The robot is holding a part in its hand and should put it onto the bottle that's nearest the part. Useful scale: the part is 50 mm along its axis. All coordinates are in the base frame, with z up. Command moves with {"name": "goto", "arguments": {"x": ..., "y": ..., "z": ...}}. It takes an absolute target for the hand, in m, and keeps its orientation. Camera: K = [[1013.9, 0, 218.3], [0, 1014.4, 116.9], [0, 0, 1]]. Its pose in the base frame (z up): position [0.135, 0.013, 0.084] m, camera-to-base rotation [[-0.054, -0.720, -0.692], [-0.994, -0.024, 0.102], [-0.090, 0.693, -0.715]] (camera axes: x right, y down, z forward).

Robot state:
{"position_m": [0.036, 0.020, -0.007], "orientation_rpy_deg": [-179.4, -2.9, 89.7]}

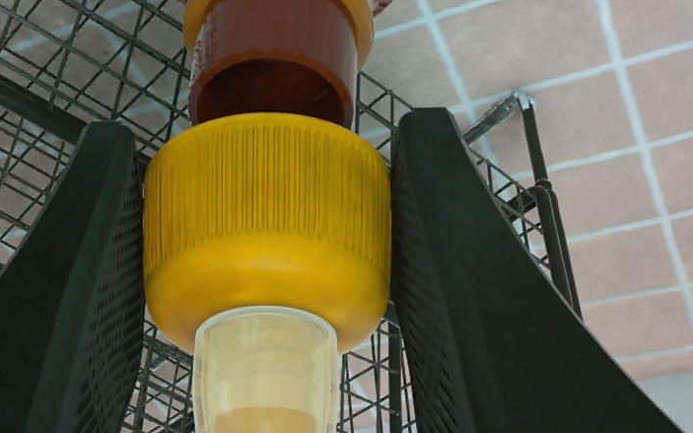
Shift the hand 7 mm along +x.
{"name": "goto", "arguments": {"x": 0.043, "y": 0.020, "z": -0.007}}
